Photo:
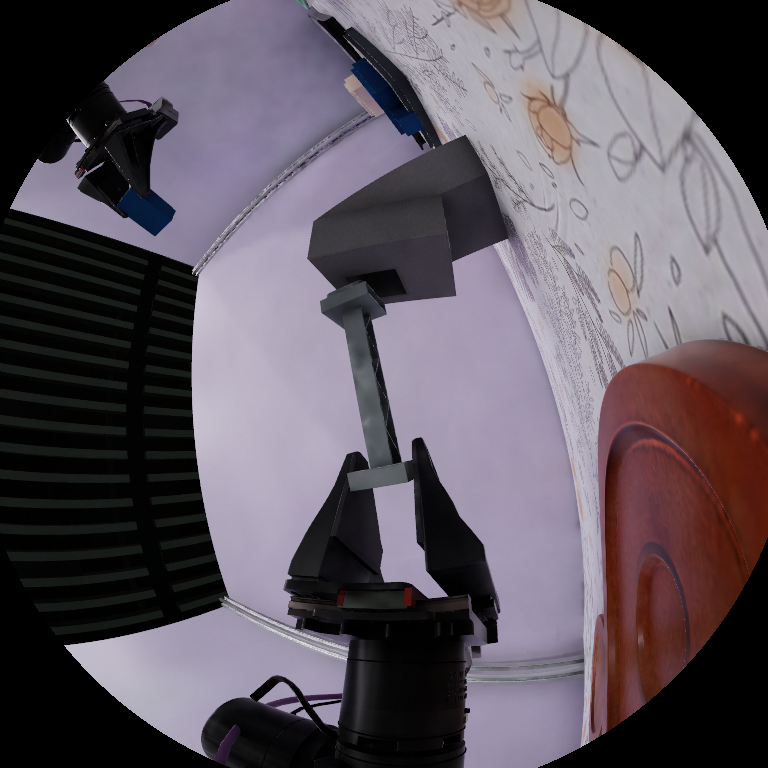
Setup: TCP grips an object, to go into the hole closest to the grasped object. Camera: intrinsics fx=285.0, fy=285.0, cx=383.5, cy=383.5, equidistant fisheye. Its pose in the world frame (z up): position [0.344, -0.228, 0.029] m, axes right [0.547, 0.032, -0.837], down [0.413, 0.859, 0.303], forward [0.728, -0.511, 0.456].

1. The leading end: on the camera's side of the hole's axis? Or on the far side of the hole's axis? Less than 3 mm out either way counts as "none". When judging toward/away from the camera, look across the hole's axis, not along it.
none

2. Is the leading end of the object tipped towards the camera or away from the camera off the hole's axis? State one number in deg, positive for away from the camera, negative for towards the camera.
5.7

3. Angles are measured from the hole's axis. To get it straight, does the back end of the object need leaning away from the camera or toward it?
Away from the camera

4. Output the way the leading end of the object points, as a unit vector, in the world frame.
[-0.30, -0.95, 0.00]

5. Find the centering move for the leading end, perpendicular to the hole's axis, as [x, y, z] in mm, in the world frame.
[11.0, -0.4, -12.4]

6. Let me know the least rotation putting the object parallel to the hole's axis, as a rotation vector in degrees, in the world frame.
[12, -4, 2]

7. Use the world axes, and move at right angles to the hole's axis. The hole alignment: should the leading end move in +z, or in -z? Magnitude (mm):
-z, 12.4 mm

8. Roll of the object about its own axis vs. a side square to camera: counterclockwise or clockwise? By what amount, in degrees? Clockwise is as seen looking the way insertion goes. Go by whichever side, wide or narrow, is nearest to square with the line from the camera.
counterclockwise, 21.2°

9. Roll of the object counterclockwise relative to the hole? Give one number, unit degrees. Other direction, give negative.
4.3

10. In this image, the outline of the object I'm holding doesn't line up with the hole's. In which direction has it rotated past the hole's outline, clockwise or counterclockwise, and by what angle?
Counterclockwise, 4.3°.

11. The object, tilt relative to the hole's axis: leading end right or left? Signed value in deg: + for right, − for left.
-11.0

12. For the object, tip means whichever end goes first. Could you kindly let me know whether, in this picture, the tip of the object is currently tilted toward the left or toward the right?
The tip is tilted toward the left.

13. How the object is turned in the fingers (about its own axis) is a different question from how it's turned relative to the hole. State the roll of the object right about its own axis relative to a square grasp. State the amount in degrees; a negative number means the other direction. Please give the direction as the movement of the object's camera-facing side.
-2.4
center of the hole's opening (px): (377, 285)
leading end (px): (352, 295)
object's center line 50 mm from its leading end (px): (365, 365)
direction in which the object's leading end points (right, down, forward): [-0.20, -0.94, 0.27]
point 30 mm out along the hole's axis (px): (377, 326)

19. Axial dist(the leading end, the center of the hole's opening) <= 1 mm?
no
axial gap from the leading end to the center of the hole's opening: 9.1 mm
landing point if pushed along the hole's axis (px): (352, 284)
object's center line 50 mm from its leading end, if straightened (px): (349, 369)
